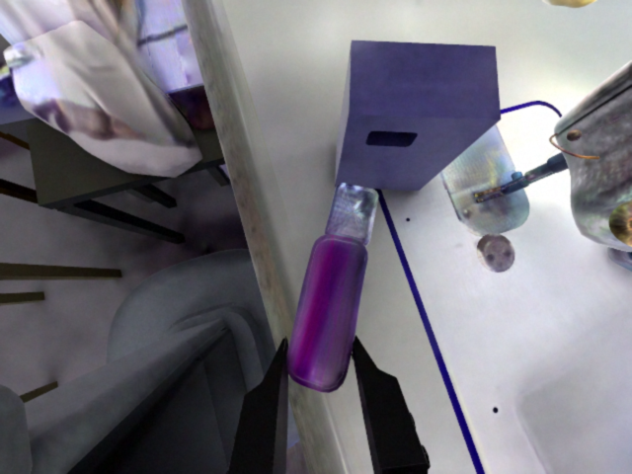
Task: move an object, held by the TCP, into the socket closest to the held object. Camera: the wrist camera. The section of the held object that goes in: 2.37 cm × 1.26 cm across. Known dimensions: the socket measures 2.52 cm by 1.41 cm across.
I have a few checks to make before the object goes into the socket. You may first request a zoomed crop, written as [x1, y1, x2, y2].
[210, 90, 500, 380]
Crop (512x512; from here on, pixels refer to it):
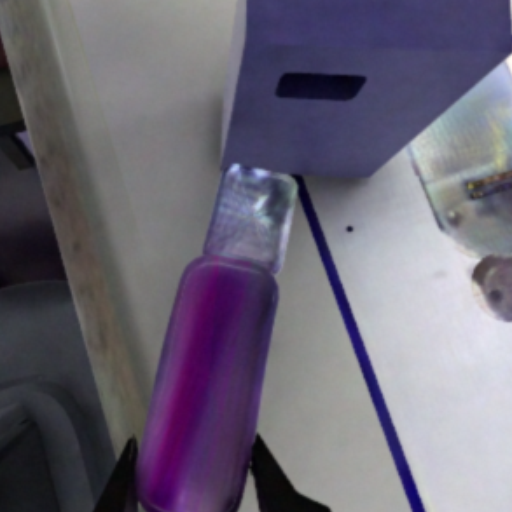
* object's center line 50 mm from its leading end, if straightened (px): (255, 337)
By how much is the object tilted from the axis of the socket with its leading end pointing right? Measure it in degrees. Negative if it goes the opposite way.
9.0
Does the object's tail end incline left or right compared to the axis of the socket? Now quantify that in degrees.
left, 9.0°
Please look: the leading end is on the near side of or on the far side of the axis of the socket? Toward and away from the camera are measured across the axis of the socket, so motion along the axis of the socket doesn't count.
far side
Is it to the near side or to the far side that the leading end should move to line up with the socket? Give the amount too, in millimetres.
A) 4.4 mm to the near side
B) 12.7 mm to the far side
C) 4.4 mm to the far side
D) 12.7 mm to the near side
A
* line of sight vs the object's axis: 62.4°
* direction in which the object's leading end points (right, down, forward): [0.23, -0.94, 0.26]
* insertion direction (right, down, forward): [0.05, -0.98, 0.17]
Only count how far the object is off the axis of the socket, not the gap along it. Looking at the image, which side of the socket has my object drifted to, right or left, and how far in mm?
Left, 17.3 mm
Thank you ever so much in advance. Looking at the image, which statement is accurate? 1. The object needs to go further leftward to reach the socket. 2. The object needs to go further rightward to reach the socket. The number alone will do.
2
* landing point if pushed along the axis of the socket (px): (262, 98)
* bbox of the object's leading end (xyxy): [224, 159, 298, 190]
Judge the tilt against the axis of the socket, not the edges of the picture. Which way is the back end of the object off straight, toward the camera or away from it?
Toward the camera, by 8.2°.
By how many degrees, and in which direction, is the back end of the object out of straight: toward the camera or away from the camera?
8.2°, toward the camera
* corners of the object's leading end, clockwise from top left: (227, 159), (298, 173), (290, 190), (224, 176)
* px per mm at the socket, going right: 3.4
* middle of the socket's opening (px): (318, 87)
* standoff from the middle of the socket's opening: 26.0 mm
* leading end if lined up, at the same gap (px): (318, 168)
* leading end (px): (260, 175)
